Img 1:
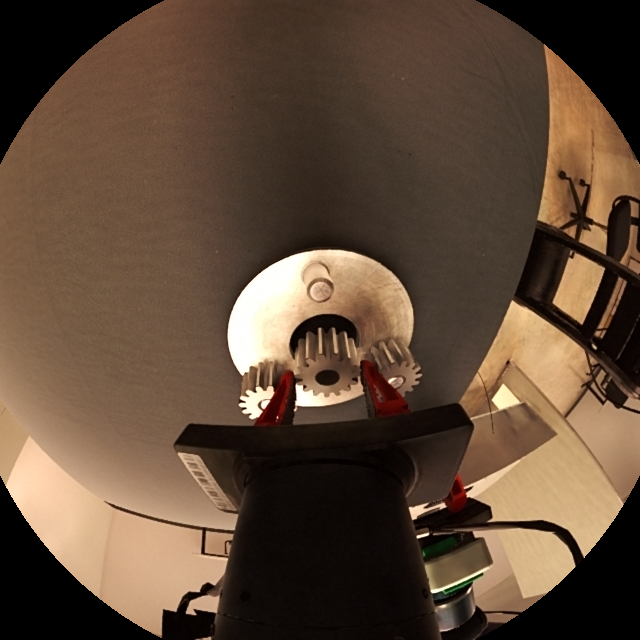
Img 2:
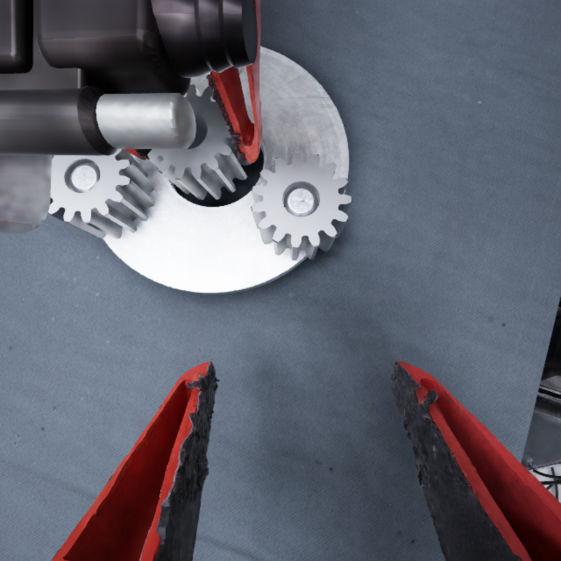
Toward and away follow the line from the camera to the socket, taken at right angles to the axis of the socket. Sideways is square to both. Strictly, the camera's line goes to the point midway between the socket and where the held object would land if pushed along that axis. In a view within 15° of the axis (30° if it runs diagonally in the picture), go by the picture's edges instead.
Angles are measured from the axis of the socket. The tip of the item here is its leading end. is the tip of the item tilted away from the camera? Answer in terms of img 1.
no

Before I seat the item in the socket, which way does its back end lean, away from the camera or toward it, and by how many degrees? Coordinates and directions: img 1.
Away from the camera, by 3 degrees.

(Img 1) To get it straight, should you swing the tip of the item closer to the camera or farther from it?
farther

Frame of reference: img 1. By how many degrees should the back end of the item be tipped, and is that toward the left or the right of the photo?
7°, toward the right.

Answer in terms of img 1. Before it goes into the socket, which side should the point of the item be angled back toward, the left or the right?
It should be angled back toward the left.

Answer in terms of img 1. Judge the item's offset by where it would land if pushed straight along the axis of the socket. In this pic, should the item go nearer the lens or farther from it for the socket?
Nearer

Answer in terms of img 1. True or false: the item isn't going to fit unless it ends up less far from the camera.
True
